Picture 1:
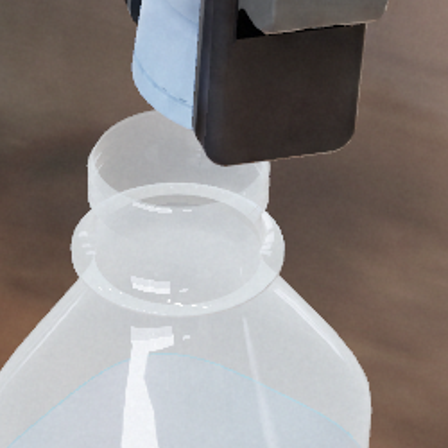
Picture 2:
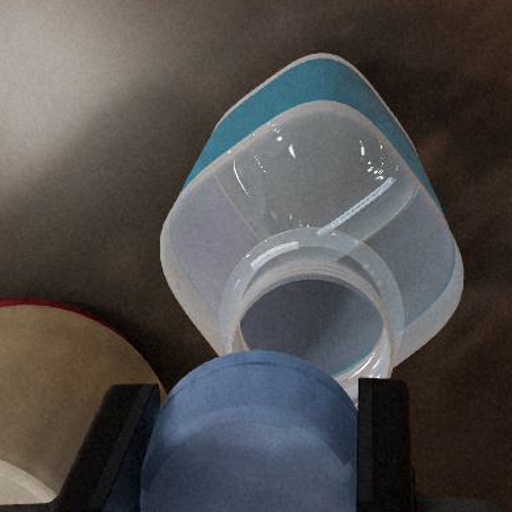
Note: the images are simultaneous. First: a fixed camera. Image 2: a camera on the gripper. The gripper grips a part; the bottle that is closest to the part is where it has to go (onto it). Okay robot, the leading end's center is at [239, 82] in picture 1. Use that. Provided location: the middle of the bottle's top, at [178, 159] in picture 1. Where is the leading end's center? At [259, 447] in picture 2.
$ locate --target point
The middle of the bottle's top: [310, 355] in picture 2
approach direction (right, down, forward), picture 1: [-0.03, 0.84, 0.55]
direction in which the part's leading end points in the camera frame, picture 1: [-0.14, 0.83, 0.53]
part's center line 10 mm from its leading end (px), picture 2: [252, 489]
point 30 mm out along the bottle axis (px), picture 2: [308, 442]
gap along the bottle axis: 17.4 mm
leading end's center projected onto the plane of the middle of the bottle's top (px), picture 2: [265, 396]
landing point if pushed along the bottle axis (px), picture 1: [236, 180]

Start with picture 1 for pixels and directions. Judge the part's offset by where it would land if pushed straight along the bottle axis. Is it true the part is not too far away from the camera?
Yes

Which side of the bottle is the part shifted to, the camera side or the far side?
The camera side, 5.0 mm.

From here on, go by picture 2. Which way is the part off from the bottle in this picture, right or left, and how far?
Left, 6.8 mm

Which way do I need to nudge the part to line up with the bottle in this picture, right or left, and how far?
Right, 6.8 mm

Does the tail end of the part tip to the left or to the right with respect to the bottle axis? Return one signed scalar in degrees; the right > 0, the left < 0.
-1

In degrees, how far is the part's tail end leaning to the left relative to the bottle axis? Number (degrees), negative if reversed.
1
